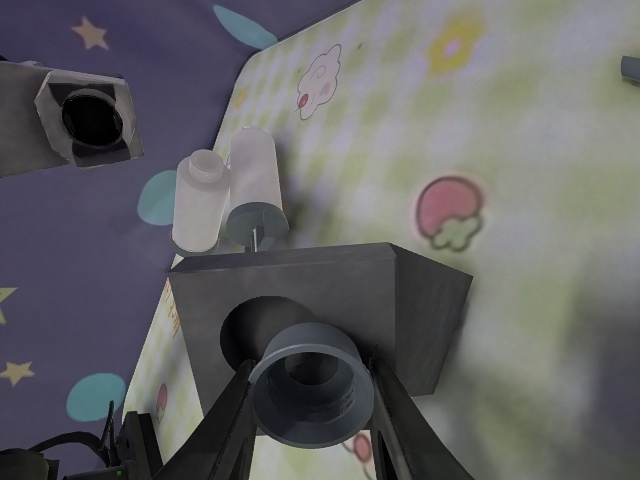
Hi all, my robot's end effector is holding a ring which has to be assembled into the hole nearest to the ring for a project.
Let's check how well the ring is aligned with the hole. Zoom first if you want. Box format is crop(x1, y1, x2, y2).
crop(190, 150, 520, 480)
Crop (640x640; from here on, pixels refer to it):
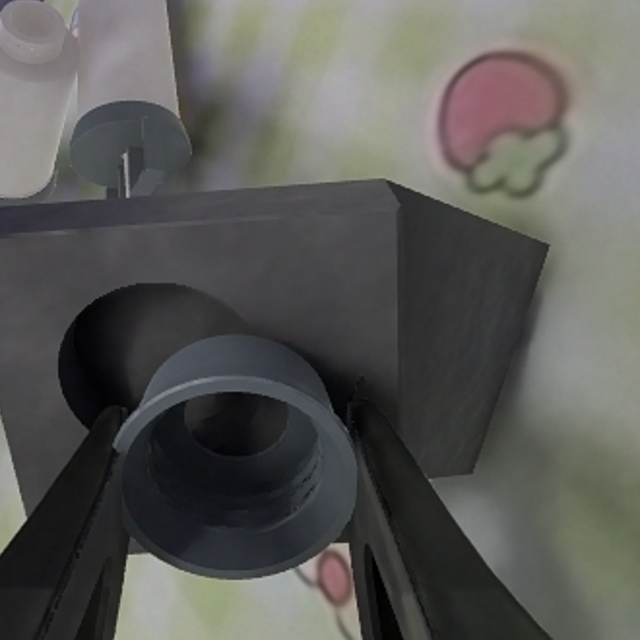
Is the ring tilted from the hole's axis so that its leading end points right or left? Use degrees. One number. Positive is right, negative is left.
-1
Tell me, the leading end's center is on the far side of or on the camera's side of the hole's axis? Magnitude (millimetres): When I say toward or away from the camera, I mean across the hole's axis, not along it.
far side, 4.4 mm
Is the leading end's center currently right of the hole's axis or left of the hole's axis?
right
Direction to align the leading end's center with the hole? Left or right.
left
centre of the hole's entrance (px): [161, 375]
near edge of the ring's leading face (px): [250, 332]
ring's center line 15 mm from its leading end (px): [233, 484]
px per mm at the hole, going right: 6.1
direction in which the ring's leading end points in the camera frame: [0.00, -0.30, 0.95]
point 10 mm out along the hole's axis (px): [151, 417]
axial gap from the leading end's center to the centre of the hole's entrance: 1.3 mm
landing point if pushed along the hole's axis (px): [236, 407]
